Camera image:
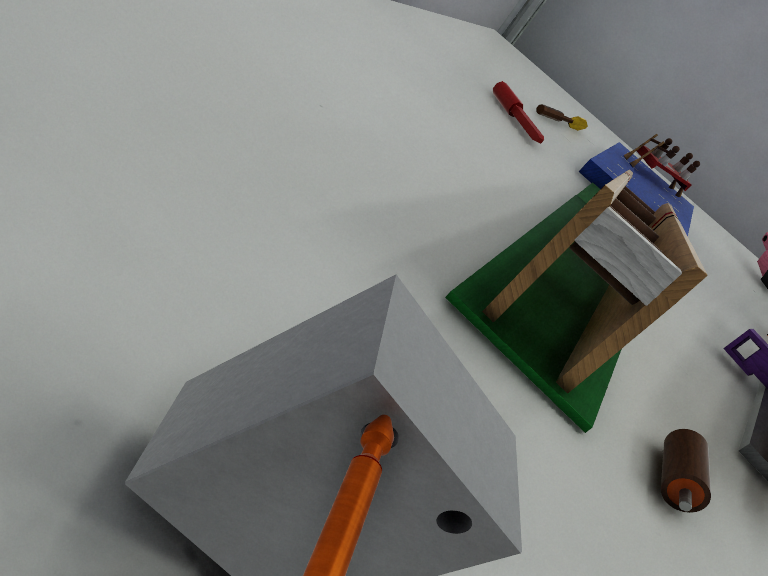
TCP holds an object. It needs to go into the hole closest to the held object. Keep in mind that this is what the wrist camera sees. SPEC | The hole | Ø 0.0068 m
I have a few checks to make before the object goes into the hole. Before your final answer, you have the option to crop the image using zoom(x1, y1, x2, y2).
zoom(250, 276, 550, 576)
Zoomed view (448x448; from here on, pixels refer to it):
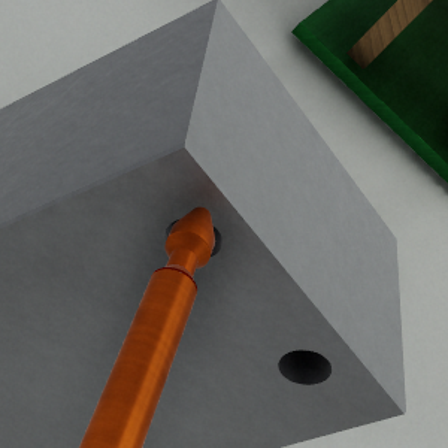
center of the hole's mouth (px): (193, 239)
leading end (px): (202, 213)
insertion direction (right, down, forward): [0.14, -0.53, 0.84]
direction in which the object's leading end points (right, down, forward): [0.25, -0.47, 0.85]
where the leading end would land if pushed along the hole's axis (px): (204, 202)

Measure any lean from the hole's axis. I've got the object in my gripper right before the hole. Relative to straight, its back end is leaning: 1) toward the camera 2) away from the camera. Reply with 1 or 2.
1

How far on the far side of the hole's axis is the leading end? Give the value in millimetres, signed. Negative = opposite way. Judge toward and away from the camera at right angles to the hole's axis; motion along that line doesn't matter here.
-6.1

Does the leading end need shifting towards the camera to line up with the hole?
no

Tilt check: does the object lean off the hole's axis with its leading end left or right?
right

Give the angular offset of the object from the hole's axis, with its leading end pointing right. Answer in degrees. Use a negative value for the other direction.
+7.3
